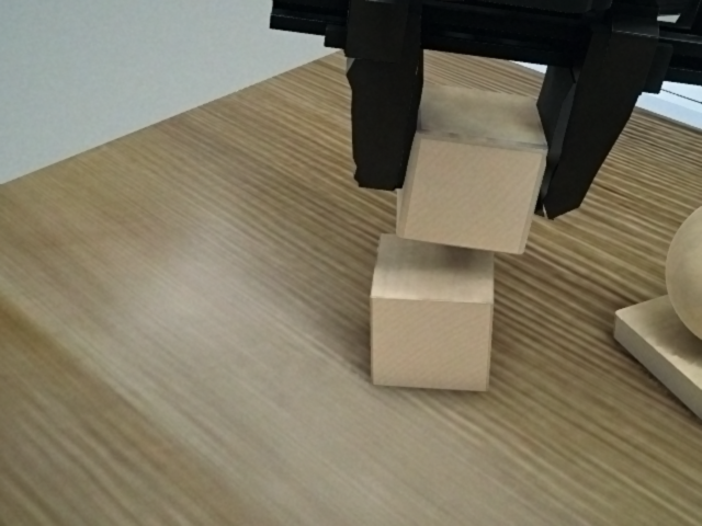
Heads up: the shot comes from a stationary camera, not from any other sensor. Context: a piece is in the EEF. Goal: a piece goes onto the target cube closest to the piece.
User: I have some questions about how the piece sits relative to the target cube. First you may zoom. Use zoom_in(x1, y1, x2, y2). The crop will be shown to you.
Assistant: zoom_in(310, 90, 590, 370)
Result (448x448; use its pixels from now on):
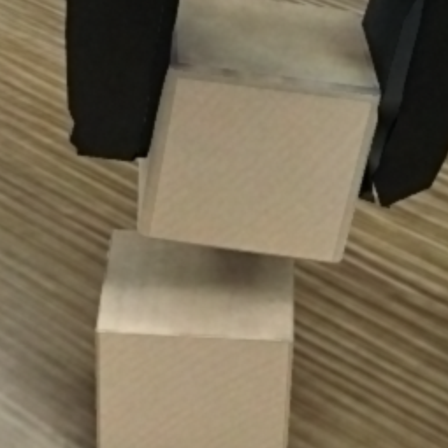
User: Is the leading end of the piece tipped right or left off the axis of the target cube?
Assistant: Left
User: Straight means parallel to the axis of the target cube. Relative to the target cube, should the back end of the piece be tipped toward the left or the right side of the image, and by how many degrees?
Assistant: Toward the left side, 8 degrees
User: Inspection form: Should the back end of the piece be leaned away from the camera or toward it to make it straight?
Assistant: The back end should be leaned 2° toward the camera.
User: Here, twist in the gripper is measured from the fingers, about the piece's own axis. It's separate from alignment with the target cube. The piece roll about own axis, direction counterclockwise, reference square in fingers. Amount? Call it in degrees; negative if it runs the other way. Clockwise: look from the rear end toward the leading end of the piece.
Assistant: -1
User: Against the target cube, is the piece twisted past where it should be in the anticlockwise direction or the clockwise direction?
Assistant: anticlockwise
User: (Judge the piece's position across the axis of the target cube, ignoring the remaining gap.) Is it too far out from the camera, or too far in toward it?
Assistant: Too far out from the camera, 6 mm.
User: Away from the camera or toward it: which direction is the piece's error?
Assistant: Away from the camera.
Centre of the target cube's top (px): [198, 280]
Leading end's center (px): [235, 200]
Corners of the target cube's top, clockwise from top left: [110, 227], [294, 234], [295, 340], [94, 330]
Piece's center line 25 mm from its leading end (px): [264, 57]
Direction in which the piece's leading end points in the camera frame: [-0.12, 0.83, 0.55]
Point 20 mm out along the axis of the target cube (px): [201, 173]
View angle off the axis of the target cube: 55°
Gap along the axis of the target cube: 11 mm
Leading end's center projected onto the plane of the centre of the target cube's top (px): [232, 260]
